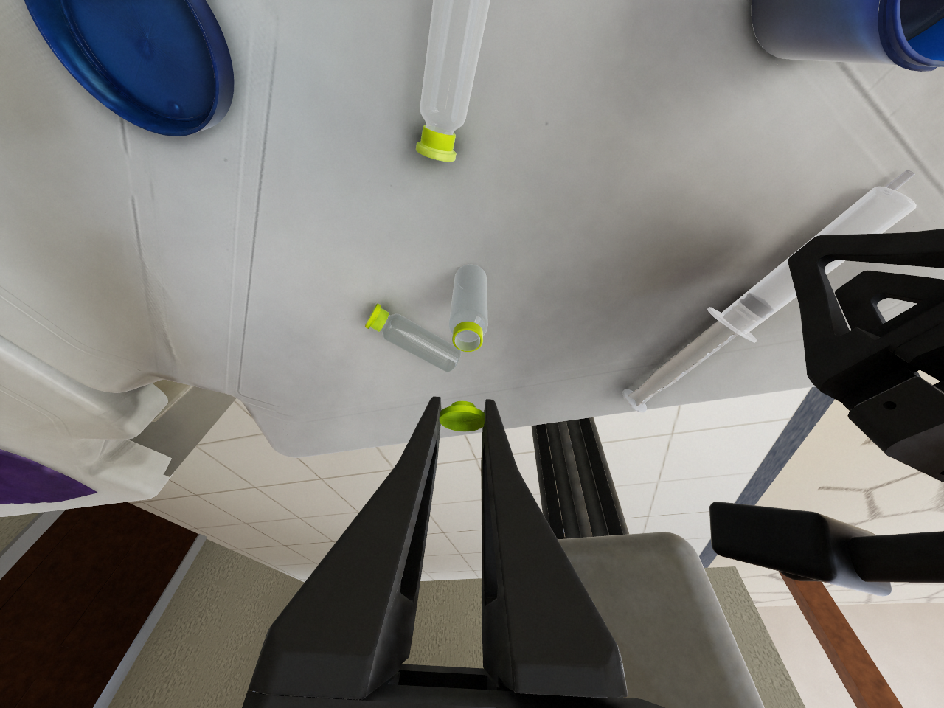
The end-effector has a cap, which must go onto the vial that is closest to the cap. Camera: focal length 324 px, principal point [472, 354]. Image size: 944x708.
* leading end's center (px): [463, 406]
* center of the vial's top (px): [467, 341]
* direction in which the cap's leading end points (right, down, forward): [0.04, -0.80, 0.60]
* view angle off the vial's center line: 40 degrees
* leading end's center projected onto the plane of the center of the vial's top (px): [467, 345]
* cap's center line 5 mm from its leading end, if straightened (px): [462, 417]

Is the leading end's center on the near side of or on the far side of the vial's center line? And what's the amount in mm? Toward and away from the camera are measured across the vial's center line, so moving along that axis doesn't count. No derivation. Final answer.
far side, 2.8 mm

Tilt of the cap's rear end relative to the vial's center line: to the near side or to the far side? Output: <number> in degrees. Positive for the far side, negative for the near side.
+11

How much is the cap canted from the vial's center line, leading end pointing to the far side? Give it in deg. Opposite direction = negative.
-11
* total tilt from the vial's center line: 11 degrees
